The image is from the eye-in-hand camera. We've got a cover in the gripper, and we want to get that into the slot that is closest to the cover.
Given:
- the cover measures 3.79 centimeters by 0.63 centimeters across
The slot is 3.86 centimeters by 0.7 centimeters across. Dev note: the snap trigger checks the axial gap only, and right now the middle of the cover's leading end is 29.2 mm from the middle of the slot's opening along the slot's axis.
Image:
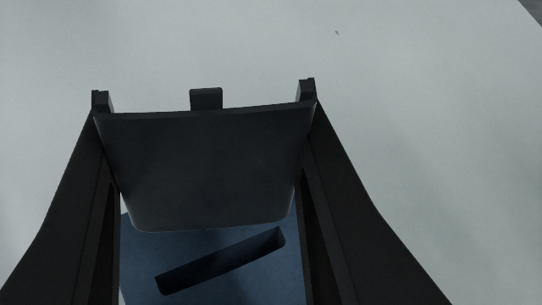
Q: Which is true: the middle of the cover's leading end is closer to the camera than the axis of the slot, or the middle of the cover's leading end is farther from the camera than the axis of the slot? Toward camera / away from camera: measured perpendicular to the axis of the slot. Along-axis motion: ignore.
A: farther

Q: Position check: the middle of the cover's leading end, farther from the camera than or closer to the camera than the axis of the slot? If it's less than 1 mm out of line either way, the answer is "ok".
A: farther

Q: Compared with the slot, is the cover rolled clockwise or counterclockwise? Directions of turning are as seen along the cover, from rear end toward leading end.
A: clockwise

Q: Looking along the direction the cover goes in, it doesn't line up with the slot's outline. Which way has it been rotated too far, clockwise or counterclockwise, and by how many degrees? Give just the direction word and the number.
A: clockwise 17

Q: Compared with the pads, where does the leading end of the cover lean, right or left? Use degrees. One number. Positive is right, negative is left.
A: 1

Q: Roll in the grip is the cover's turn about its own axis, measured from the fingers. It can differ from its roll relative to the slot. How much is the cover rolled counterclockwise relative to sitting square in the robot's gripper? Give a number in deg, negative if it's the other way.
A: 1
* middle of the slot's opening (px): [222, 261]
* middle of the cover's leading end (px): [211, 218]
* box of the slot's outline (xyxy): [155, 228, 285, 294]
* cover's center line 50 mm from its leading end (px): [206, 121]
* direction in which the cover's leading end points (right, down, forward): [-0.06, 0.44, 0.90]
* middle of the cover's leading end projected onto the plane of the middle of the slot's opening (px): [218, 252]
